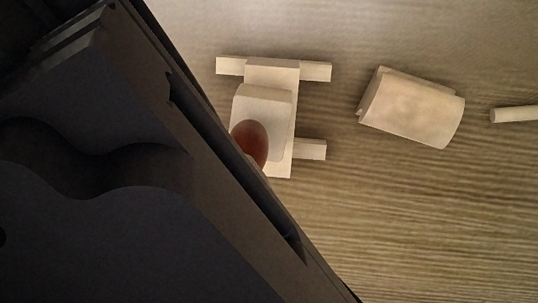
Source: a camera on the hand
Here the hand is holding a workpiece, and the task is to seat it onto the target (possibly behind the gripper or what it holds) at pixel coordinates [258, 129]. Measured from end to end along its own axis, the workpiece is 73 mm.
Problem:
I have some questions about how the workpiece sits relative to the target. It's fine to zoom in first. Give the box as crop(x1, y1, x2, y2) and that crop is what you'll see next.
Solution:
crop(150, 60, 300, 210)
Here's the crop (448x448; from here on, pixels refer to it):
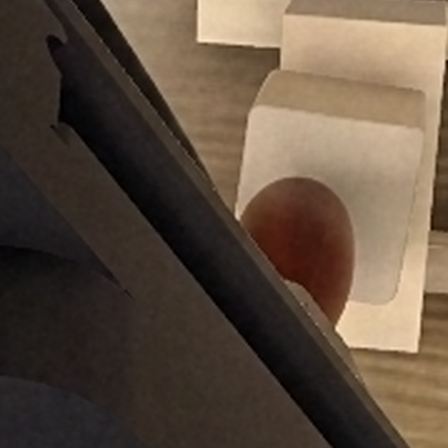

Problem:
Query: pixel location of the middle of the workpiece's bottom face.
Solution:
(297, 223)

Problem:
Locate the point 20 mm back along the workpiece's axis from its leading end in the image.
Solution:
(289, 271)

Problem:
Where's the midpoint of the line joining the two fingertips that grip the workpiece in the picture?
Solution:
(238, 354)

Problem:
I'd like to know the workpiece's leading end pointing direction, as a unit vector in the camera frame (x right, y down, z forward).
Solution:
[0.02, -0.38, 0.92]

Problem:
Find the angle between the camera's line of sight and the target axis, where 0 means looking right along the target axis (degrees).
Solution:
18 deg

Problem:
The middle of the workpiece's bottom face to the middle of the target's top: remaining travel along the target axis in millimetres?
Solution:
2 mm

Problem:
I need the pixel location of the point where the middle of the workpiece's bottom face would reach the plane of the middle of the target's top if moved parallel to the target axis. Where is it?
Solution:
(298, 220)

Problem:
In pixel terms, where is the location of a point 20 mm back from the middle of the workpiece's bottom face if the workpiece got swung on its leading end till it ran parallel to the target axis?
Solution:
(286, 266)

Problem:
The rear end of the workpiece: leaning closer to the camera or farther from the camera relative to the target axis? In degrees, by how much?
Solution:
farther, 2 deg

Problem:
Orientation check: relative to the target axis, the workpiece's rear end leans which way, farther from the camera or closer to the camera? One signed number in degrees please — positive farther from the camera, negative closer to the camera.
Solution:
2

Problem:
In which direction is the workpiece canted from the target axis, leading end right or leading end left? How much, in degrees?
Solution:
left, 2 deg

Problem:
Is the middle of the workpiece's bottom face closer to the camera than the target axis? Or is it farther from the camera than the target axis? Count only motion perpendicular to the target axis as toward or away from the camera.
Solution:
farther

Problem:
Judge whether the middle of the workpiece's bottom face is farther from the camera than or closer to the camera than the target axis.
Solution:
farther

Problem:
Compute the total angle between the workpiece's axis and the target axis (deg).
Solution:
3 deg

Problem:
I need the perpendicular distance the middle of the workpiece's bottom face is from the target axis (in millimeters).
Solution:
5 mm
